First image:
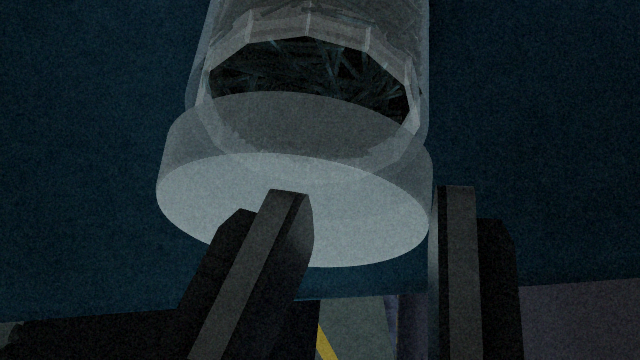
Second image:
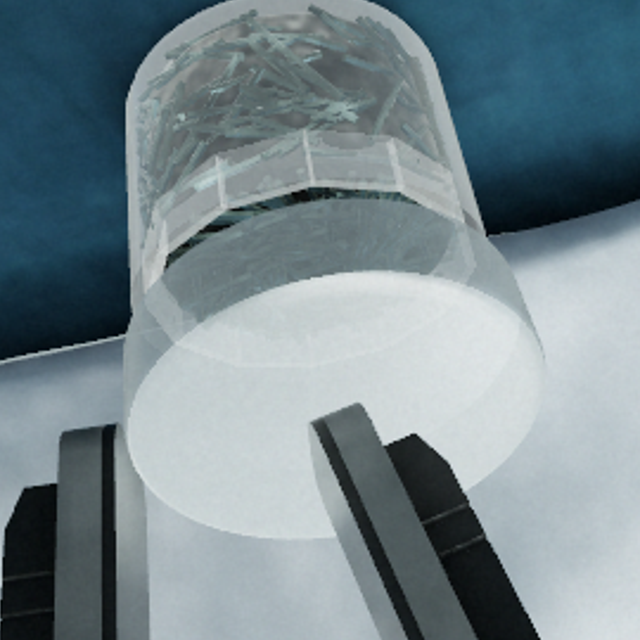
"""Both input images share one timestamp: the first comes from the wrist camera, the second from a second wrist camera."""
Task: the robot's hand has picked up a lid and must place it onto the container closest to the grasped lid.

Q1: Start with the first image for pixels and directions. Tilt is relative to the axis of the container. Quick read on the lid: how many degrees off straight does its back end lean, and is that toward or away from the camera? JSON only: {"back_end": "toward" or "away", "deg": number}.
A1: {"back_end": "away", "deg": 11}
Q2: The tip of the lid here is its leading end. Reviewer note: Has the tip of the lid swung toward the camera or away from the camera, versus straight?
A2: The tip has swung 11° toward the camera.
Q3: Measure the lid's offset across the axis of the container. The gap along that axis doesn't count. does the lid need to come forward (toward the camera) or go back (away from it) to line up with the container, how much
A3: forward, 2 mm
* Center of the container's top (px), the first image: (306, 116)
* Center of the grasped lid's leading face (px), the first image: (299, 165)
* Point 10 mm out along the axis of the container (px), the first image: (301, 153)
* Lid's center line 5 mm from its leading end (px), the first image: (296, 187)
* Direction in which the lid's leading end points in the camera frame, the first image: [0.10, -0.89, 0.45]
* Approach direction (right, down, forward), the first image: [0.09, -0.79, 0.60]
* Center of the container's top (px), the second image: (312, 284)
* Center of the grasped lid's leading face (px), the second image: (327, 349)
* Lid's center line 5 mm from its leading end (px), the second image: (332, 378)
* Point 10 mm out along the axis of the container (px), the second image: (322, 345)
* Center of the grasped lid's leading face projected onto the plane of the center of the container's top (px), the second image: (315, 277)
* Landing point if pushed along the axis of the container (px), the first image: (305, 122)
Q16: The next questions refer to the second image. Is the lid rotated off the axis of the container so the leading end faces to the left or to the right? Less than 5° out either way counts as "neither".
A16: neither
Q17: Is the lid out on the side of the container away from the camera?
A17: No
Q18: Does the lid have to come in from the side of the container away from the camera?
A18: No
